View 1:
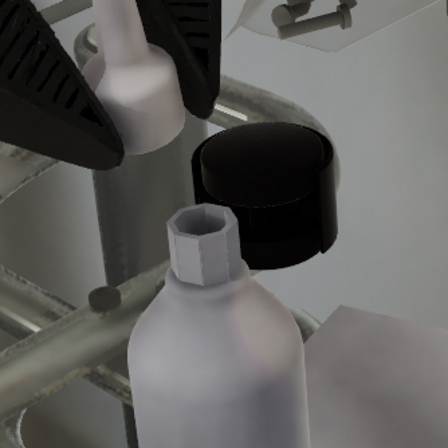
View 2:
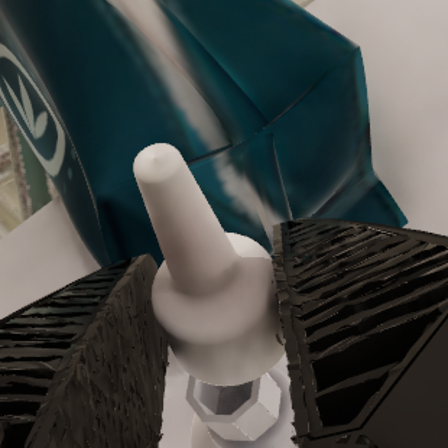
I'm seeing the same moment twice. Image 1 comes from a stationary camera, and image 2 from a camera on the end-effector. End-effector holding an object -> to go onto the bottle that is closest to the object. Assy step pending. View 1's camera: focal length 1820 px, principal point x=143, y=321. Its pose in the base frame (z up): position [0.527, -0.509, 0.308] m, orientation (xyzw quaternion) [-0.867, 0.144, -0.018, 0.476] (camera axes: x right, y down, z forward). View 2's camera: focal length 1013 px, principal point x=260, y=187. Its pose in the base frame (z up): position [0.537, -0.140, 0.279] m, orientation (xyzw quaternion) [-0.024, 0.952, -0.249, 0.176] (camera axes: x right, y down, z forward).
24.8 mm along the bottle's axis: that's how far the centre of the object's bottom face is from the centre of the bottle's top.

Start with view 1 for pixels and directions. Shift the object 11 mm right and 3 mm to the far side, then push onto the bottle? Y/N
No. Tilt the object's rear end 3.1 degrees right and 9.8 degrees to the far side, pivoting on its leading end. Then make that move, and push it straight on.
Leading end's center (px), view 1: x=137, y=126
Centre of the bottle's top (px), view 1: x=201, y=220
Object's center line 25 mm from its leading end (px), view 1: x=117, y=22
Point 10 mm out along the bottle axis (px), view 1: x=197, y=178
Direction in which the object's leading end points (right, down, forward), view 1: [0.15, 0.72, 0.68]
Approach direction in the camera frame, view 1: [0.11, 0.83, 0.55]
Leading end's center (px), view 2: x=234, y=332
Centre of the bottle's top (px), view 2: x=223, y=384
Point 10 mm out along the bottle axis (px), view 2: x=202, y=365
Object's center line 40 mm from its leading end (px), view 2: x=160, y=169
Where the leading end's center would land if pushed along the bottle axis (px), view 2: x=283, y=384
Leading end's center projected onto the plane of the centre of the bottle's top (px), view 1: x=150, y=233
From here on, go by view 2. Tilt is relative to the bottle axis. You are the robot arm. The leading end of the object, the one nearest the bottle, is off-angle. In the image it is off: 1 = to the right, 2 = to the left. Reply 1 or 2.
2
